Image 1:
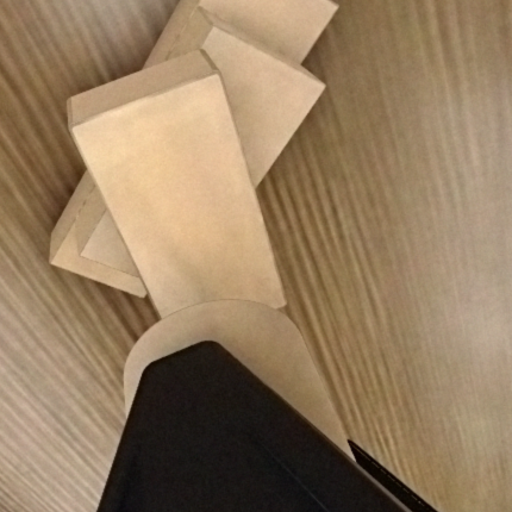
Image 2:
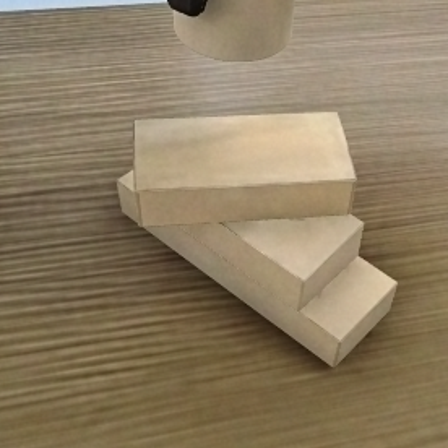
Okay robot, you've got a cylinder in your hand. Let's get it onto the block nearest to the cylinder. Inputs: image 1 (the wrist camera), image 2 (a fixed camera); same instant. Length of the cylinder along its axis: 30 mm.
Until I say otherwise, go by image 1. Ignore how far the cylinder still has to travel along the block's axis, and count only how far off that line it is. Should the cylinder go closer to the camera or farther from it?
Closer

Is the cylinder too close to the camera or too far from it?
Too far

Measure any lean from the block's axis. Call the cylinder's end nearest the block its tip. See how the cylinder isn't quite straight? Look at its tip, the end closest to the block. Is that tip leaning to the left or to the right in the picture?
Right

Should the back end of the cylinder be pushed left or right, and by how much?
Right, 2°

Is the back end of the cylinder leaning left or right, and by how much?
Left, 2°

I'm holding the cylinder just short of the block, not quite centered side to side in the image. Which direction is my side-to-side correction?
Rightward.

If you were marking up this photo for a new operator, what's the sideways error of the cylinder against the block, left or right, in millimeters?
Left, 4.1 mm

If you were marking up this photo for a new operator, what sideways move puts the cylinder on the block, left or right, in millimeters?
Right, 4.1 mm
